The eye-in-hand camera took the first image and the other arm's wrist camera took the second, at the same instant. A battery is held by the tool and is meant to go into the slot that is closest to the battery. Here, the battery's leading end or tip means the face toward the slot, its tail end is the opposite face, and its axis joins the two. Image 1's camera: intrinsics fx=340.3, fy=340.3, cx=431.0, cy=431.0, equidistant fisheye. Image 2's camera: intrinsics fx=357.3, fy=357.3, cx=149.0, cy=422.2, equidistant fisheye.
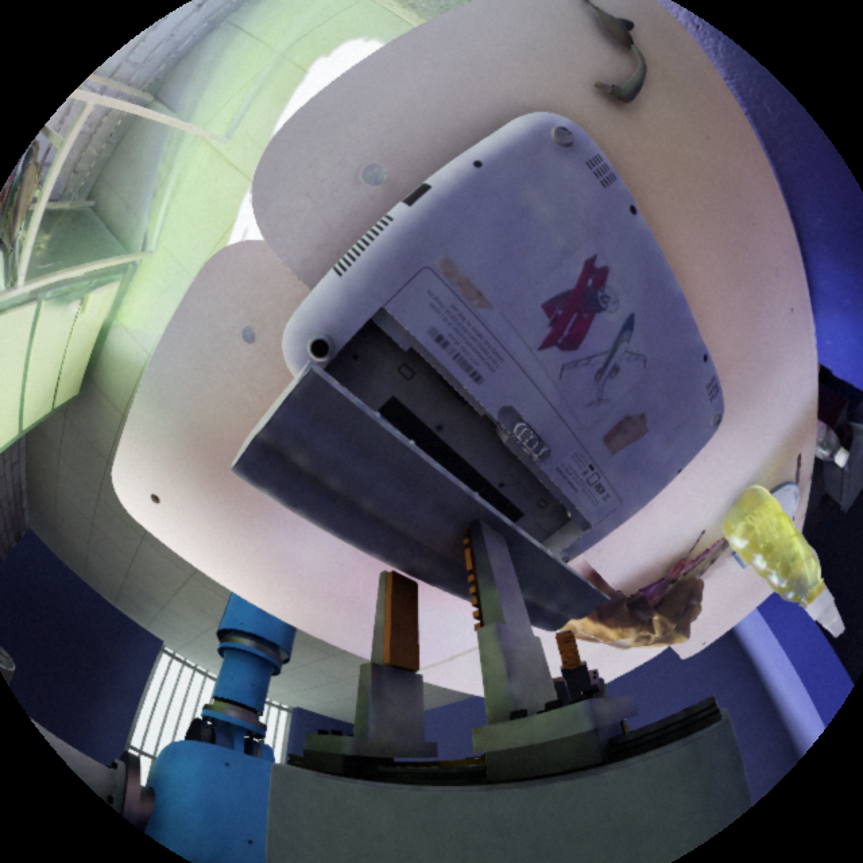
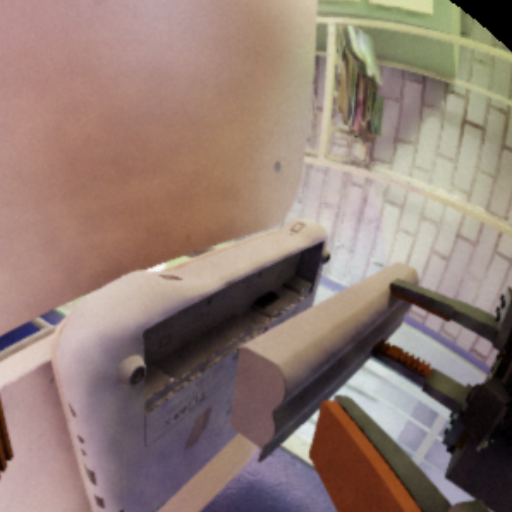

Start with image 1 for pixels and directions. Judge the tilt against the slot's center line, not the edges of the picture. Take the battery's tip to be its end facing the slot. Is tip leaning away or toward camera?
toward

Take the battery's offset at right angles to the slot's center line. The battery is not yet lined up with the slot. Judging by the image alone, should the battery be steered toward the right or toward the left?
Toward the right

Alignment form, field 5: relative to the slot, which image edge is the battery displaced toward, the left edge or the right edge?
Left edge

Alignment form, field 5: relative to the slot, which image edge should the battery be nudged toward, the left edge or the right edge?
Right edge
